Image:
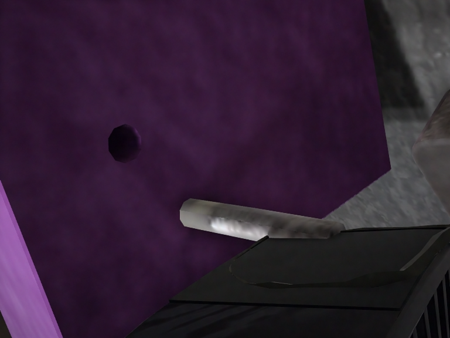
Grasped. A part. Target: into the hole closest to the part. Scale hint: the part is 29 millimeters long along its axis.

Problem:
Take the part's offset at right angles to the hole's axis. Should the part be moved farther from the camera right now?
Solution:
No
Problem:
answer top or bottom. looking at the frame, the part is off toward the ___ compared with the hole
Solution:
bottom
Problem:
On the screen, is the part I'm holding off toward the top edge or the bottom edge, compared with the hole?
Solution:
bottom
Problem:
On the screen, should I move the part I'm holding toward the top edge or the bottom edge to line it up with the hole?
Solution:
top
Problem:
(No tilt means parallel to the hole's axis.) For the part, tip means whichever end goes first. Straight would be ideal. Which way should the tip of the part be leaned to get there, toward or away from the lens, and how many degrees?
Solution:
Away from the lens, 3°
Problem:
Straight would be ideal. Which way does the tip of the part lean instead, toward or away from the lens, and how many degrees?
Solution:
Toward the lens, 3°
